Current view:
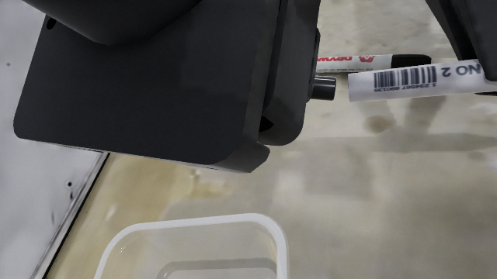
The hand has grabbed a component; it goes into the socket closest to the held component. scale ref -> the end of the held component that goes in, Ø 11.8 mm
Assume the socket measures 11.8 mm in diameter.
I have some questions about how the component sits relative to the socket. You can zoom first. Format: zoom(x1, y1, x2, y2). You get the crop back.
zoom(270, 50, 370, 150)
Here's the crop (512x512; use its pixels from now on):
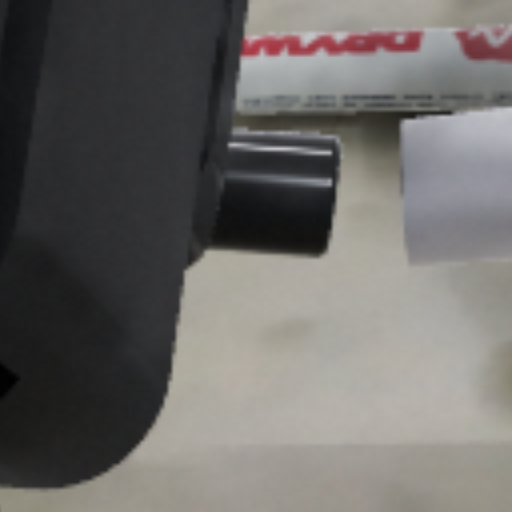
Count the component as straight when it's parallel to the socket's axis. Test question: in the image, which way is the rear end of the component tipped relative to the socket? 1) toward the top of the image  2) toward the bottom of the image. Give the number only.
1
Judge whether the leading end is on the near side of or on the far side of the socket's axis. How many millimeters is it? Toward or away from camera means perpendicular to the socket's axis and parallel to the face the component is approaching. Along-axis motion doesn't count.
Can't tell exactly from this view: somewhere between 20 mm to the near side and 8 mm to the far side. A closer look or another angle would help.
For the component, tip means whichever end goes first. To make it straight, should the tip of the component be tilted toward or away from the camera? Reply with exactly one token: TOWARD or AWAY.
TOWARD
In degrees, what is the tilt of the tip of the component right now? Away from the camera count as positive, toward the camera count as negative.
+9°
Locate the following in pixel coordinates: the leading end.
(333, 197)
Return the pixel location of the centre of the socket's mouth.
(406, 194)
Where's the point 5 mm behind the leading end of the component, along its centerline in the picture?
(279, 194)
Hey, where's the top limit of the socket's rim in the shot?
(403, 130)
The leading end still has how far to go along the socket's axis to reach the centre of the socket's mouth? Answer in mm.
7 mm
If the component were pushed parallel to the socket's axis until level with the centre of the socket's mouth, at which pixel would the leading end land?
(405, 190)
